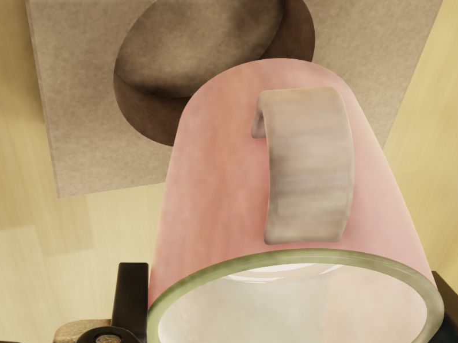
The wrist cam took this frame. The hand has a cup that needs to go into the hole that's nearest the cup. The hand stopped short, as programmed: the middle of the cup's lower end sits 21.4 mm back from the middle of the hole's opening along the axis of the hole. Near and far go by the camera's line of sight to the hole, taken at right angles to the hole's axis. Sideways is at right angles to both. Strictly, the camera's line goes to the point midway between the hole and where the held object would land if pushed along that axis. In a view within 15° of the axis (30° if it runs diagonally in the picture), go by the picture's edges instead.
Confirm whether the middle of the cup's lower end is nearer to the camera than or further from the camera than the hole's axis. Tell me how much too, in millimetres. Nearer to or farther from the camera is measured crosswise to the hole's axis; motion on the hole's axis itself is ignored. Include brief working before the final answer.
Leading end at (266, 126), hole at (214, 70)
Gap along the axis ≈ 21.4 mm
Pushed straight in, it lands at (244, 79)
Its miss has a component of 21.2 px further from the camera
Scale that way ≈ 2.58 px/mm
Offset = 21.2 / 2.58 = 8.2 mm
=> further, 8.2 mm
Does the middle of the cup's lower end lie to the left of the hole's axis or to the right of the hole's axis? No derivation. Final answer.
right
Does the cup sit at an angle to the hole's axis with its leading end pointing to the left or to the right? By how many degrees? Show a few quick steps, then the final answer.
Leading end at (266, 126)
50 mm back along its center line: (281, 275)
If it were straight, that would be at (329, 265)
The difference has a component of 48.1 px to the left
At about 4.28 px/mm, that's 48.1 / 4.28 = 11.2 mm
Its back end leans asin(11.2 / 50) = 13° that way, so its leading end points to the right
=> right, 13°
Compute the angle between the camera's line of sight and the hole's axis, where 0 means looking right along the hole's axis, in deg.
40°
